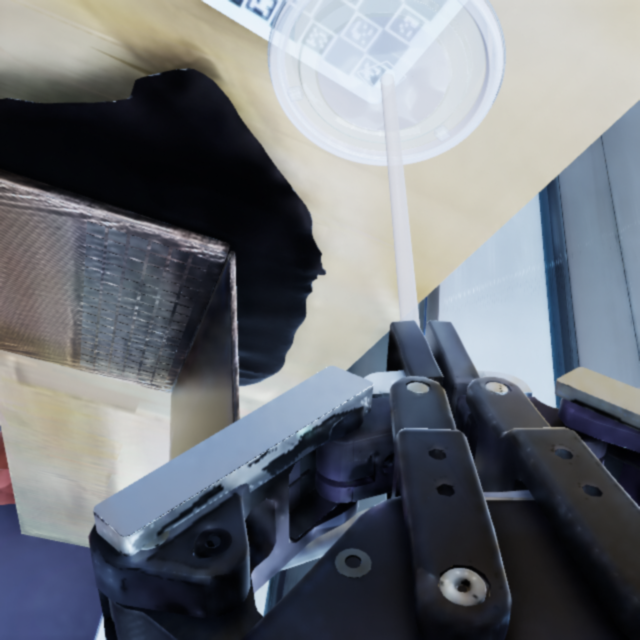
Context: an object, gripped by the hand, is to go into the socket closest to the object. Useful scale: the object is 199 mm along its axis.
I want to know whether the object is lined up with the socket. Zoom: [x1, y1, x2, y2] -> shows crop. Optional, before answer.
[340, 30, 460, 150]
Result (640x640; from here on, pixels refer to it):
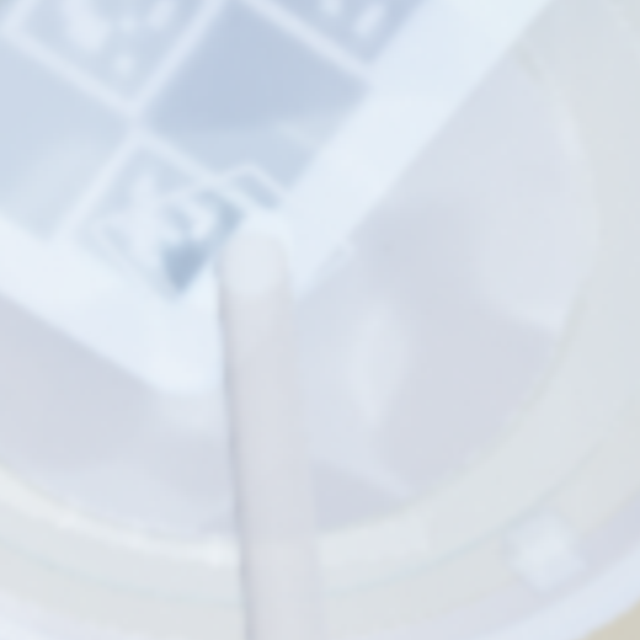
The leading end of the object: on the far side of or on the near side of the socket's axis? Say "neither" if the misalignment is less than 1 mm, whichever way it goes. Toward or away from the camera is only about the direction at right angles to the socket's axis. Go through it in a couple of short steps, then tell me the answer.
Leading end at (251, 264), socket at (212, 267)
Gap along the axis ≈ 4.2 mm
Pushed straight in, it lands at (255, 231)
Its miss has a component of 39.3 px to the near side
Scale that way ≈ 10.99 px/mm
Offset = 39.3 / 10.99 = 3.6 mm
Answer: Near side
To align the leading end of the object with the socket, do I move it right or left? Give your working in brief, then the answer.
Leading end at (251, 264), socket at (212, 267)
Gap along the axis ≈ 4.2 mm
Pushed straight in, it lands at (255, 231)
Its miss has a component of 38.8 px right
Scale that way ≈ 12.4 px/mm
Offset = 38.8 / 12.4 = 3.1 mm
Answer: Left
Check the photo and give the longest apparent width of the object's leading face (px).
77
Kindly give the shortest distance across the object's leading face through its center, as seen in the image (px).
65
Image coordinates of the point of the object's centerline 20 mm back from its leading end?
(267, 427)
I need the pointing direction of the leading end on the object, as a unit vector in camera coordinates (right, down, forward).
[0.00, -0.84, 0.54]
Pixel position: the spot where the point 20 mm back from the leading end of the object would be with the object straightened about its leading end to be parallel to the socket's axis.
(233, 427)
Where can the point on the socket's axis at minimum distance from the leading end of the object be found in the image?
(208, 299)
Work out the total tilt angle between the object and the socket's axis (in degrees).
7
